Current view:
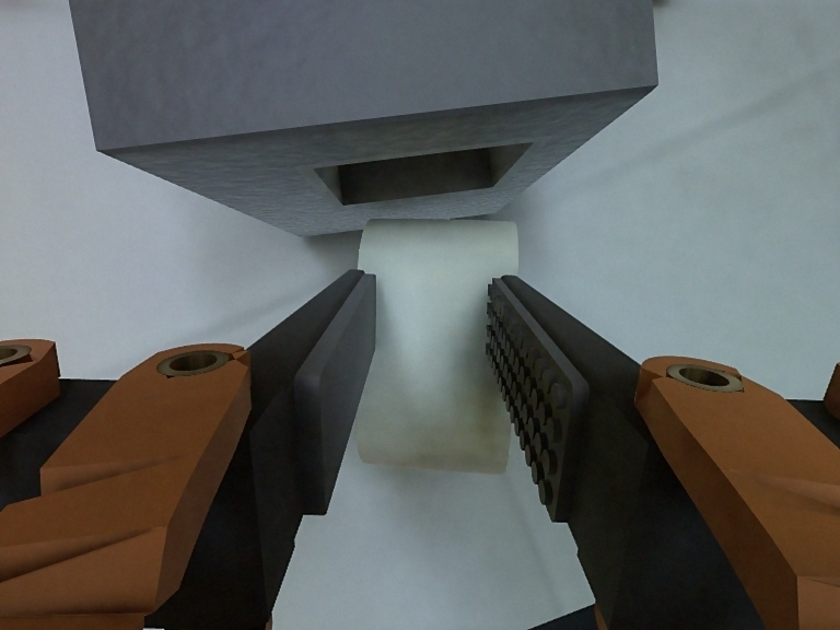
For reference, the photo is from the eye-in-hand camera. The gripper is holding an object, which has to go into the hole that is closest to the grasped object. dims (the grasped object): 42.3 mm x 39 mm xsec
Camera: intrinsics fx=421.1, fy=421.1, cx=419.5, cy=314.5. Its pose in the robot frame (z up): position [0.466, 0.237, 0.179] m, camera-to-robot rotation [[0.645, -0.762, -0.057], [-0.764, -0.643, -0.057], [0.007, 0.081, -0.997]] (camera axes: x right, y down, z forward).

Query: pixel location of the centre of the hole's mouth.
[420, 179]
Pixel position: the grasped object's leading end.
[442, 220]
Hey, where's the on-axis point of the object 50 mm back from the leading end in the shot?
[437, 383]
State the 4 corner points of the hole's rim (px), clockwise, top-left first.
[311, 168], [535, 141], [492, 187], [343, 205]
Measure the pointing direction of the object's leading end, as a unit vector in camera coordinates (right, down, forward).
[0.03, -1.00, -0.09]
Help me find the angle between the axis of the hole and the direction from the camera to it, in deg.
77 deg
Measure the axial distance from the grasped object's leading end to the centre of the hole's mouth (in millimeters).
7 mm
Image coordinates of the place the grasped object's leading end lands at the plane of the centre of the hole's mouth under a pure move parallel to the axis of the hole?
[439, 197]
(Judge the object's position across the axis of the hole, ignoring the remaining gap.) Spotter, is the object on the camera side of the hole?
No
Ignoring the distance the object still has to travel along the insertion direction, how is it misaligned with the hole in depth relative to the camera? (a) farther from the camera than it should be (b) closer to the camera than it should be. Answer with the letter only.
a
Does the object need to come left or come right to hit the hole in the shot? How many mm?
Left, 4 mm
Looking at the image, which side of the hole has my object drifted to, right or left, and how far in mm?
Right, 4 mm
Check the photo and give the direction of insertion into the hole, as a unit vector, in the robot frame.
[0.68, 0.74, 0.00]
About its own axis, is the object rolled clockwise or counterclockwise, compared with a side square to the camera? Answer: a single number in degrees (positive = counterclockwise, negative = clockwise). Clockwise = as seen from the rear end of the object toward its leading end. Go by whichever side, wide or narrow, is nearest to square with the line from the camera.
3
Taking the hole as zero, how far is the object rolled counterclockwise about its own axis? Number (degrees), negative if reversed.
8
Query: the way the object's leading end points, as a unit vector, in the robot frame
[0.78, 0.62, 0.01]
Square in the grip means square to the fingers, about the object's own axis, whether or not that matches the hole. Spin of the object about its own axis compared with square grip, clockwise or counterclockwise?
Counterclockwise
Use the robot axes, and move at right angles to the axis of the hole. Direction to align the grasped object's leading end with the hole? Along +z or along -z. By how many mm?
+z, 25 mm
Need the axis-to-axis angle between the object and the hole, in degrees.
9 deg
